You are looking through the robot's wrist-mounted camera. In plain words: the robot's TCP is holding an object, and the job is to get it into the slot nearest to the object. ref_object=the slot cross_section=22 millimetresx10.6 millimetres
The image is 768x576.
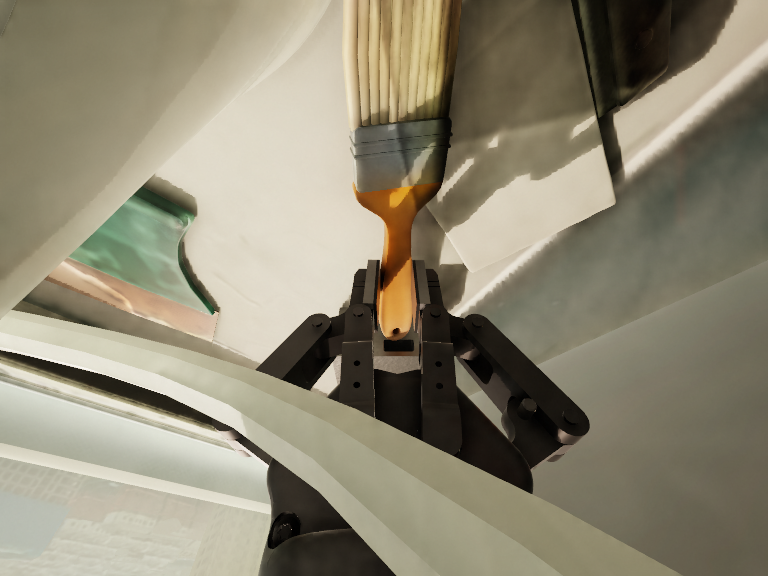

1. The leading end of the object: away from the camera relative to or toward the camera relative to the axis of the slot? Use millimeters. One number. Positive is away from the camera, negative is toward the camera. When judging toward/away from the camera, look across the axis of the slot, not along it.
7.5

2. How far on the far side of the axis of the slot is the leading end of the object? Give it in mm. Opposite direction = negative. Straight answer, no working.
7.5

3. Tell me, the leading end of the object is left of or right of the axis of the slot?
Left

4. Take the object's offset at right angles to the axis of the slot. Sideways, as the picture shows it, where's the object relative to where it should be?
Too far left

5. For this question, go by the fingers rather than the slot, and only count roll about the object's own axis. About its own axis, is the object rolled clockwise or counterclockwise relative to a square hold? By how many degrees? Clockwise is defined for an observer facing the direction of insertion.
Counterclockwise, 14°

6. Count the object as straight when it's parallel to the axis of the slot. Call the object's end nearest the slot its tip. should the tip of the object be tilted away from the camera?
no

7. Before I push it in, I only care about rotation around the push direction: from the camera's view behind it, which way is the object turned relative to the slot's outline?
Counterclockwise

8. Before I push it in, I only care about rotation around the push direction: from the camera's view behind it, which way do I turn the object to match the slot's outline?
Clockwise

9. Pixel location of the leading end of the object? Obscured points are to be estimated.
(395, 336)

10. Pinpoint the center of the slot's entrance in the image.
(398, 345)

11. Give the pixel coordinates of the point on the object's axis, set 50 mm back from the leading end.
(395, 286)

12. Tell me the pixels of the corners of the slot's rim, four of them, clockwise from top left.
(383, 339), (413, 339), (414, 351), (382, 351)

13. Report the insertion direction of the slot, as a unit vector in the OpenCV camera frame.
[0.02, 0.75, 0.66]

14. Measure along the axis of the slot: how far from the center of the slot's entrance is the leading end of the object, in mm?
1.1 mm

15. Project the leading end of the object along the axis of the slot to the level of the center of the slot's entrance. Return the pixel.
(395, 337)
